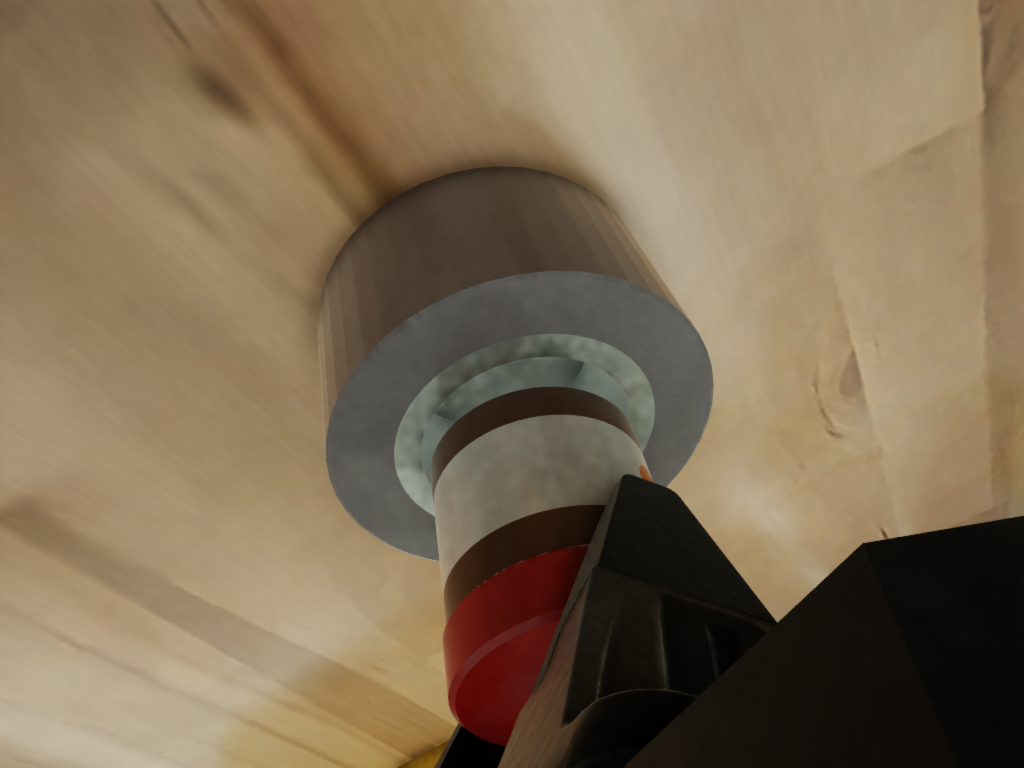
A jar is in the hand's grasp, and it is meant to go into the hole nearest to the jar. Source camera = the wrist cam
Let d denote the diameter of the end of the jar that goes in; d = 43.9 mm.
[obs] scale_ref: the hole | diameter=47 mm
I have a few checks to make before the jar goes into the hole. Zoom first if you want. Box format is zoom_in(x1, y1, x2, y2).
zoom_in(280, 260, 670, 650)
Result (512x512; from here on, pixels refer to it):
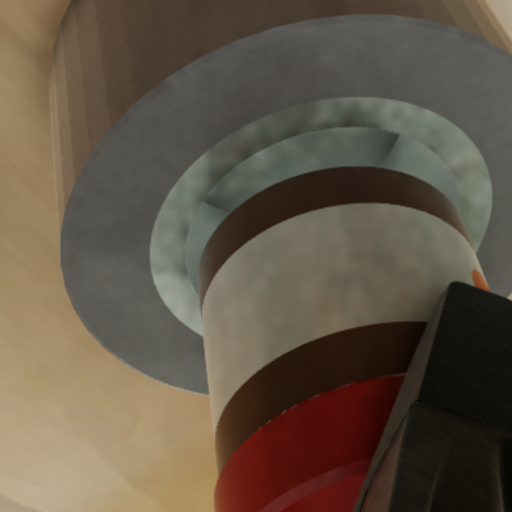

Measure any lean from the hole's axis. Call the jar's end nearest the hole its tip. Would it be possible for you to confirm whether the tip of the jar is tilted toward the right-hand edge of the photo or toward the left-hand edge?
It is tilted toward the right-hand edge.

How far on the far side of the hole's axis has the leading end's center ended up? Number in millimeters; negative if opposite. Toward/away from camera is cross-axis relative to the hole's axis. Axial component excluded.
-0.5
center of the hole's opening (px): [325, 238]
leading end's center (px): [331, 260]
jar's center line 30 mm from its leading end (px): [369, 413]
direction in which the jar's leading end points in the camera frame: [-0.16, -0.65, 0.74]
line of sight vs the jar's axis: 48°
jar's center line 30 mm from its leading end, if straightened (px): [382, 410]
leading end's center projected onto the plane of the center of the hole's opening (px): [323, 237]
